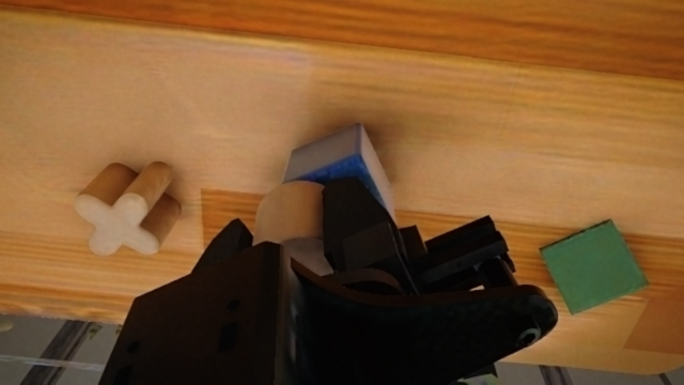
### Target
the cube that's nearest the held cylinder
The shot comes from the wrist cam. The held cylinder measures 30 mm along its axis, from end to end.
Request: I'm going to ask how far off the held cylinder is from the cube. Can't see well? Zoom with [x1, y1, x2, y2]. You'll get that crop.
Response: [120, 30, 460, 370]
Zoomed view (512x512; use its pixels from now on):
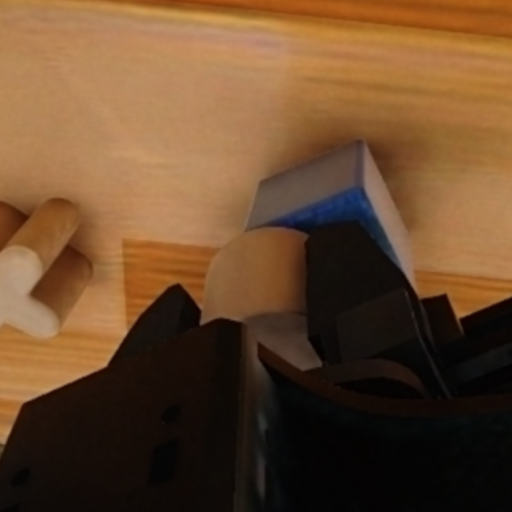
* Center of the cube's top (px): [330, 272]
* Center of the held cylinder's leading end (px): [274, 284]
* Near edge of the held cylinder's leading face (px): [282, 225]
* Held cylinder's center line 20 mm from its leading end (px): [275, 342]
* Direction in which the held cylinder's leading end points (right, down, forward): [-0.08, -0.50, 0.86]
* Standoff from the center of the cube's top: 0.24 cm
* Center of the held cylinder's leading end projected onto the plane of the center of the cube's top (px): [275, 278]
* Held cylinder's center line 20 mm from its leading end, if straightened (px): [261, 342]
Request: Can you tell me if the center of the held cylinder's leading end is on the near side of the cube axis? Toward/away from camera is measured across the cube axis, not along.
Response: No
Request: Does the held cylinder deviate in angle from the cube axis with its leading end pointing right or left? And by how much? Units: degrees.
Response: Left, 7 deg
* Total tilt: 7 deg
